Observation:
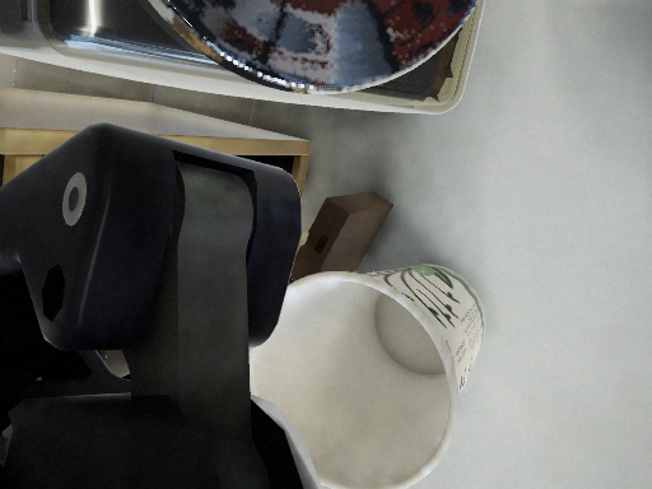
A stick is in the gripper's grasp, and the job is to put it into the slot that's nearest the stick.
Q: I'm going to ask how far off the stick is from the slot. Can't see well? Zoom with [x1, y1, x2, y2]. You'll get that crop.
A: [260, 170, 390, 300]
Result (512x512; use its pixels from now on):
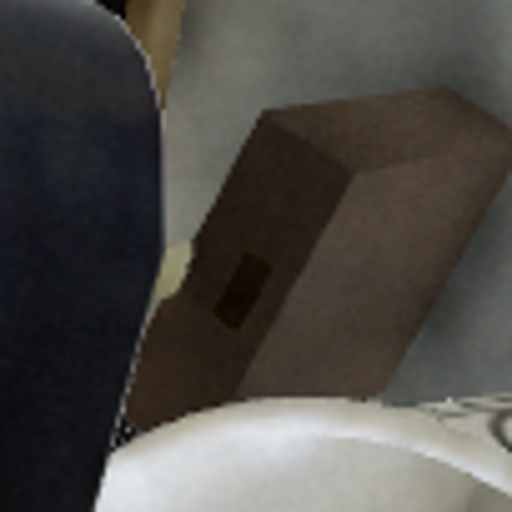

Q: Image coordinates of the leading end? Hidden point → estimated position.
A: (183, 264)

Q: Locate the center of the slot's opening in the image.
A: (242, 291)

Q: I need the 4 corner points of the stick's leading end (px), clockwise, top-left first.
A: (186, 236), (196, 241), (179, 293), (169, 288)

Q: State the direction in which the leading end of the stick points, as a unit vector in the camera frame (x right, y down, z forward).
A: [0.44, -0.12, 0.89]

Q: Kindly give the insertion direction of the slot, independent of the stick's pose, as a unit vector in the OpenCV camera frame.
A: [0.43, -0.12, 0.89]

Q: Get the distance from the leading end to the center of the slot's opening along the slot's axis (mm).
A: 16.7 mm

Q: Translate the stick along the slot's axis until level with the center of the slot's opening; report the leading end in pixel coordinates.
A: (247, 249)

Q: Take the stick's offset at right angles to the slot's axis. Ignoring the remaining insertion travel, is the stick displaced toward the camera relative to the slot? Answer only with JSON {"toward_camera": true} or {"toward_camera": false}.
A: {"toward_camera": true}

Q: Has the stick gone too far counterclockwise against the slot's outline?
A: Yes

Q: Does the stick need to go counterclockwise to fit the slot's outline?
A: No

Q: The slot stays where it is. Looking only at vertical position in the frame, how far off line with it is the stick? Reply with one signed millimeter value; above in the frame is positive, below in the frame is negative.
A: +4.8 mm

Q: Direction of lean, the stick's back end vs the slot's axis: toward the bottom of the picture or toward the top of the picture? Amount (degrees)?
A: Can't tell exactly from this view: probably between 12 degrees up and 33 degrees down. A closer look or another angle would help.

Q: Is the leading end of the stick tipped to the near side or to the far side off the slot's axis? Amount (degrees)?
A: Unclear from this view: somewhere between 32 degrees to the near side and 14 degrees to the far side. I'd look again from closer, or from another side.
